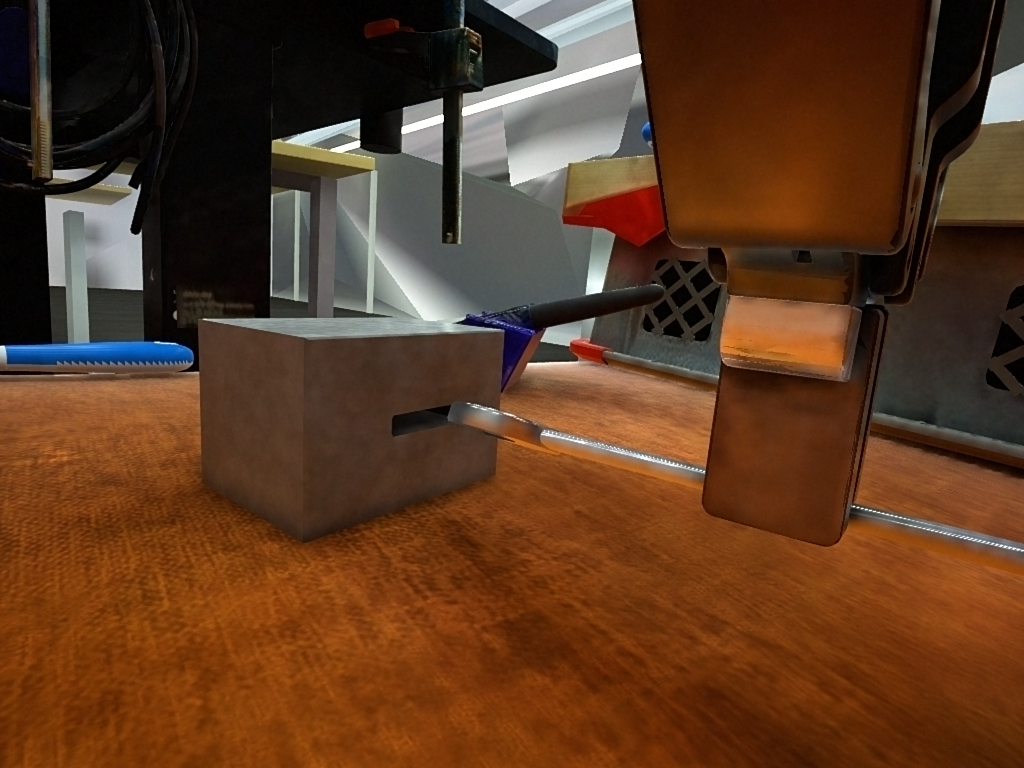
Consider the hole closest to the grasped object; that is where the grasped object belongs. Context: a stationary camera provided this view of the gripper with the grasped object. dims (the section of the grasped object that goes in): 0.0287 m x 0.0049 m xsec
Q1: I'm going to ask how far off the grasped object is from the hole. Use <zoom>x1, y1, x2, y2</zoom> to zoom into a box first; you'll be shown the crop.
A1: <zoom>190, 190, 730, 730</zoom>
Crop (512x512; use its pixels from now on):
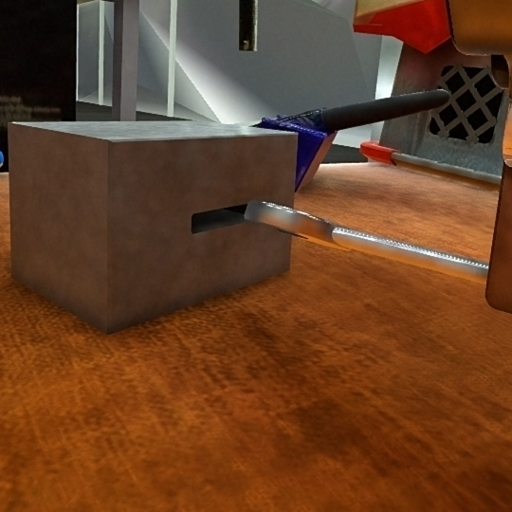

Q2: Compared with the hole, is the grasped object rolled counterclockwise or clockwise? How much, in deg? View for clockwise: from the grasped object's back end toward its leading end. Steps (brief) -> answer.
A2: Across its leading end, its midline runs from (258, 224) to (264, 207)
Matched to the hole, that would run from (260, 224) to (261, 207)
So it's rolled about 22° clockwise
Answer: clockwise, 22 degrees

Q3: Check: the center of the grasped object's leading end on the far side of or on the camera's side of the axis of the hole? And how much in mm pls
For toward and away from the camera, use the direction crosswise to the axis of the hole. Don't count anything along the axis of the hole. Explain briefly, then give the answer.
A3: Leading end at (261, 216), hole at (230, 216)
Gap along the axis ≈ 13.9 mm
Pushed straight in, it lands at (224, 207)
Its miss has a component of 7.9 px towards the camera
Scale that way ≈ 2.38 px/mm
Offset = 7.9 / 2.38 = 3.3 mm
Answer: camera's side, 3.3 mm

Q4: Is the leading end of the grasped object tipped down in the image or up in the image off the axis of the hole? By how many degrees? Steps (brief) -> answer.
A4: Leading end at (261, 216)
50 mm back along its center line: (434, 259)
If it were straight, that would be at (435, 258)
The difference has a component of 1.7 px down in the image
At about 4.63 px/mm, that's 1.7 / 4.63 = 0.4 mm
Its back end leans asin(0.4 / 50) = 0° that way
Answer: 0 degrees

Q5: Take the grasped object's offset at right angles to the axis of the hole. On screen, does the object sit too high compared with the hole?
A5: Yes

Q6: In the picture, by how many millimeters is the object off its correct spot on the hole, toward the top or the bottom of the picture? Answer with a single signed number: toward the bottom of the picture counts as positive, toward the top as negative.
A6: -2.2 mm

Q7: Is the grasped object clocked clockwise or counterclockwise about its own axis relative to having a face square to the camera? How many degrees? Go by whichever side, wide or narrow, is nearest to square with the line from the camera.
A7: clockwise, 4 degrees
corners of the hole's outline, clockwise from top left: (191, 213), (264, 200), (263, 218), (190, 234)
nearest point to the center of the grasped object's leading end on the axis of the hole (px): (266, 225)
